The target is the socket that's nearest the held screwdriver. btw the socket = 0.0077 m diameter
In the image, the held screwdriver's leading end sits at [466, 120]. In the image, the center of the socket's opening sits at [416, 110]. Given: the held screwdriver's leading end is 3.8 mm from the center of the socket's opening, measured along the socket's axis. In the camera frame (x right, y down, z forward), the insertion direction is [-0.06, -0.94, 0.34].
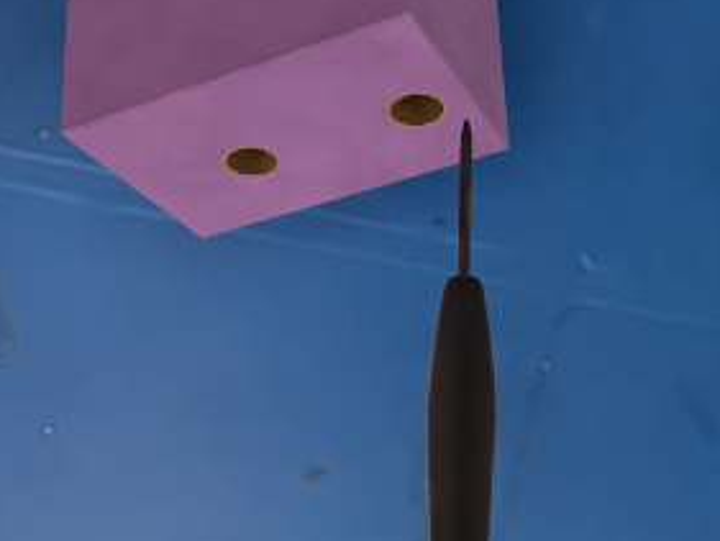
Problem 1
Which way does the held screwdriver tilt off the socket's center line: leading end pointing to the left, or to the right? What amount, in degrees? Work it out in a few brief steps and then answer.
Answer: Leading end at [466, 120]
50 mm back along its center line: [460, 459]
If it were straight, that would be at [492, 457]
The difference has a component of 31.4 px to the left
At about 7.91 px/mm, that's 31.4 / 7.91 = 4.0 mm
Its rear end leans asin(4.0 / 50) = 5° that way, so its leading end points to the right
Answer: right, 5 deg
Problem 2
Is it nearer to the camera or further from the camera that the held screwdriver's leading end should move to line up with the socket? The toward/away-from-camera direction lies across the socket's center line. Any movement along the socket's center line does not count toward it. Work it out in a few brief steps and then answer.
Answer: Leading end at [466, 120], socket at [416, 110]
Gap along the axis ≈ 3.8 mm
Pushed straight in, it lands at [465, 97]
Its miss has a component of 9.6 px nearer to the camera
Scale that way ≈ 4.15 px/mm
Offset = 9.6 / 4.15 = 2.3 mm
Answer: further
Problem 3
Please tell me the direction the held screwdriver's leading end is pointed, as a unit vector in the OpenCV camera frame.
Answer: [0.02, -0.94, 0.33]
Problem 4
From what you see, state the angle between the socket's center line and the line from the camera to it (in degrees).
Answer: 55 deg
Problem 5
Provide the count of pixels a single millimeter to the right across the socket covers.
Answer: 7.0
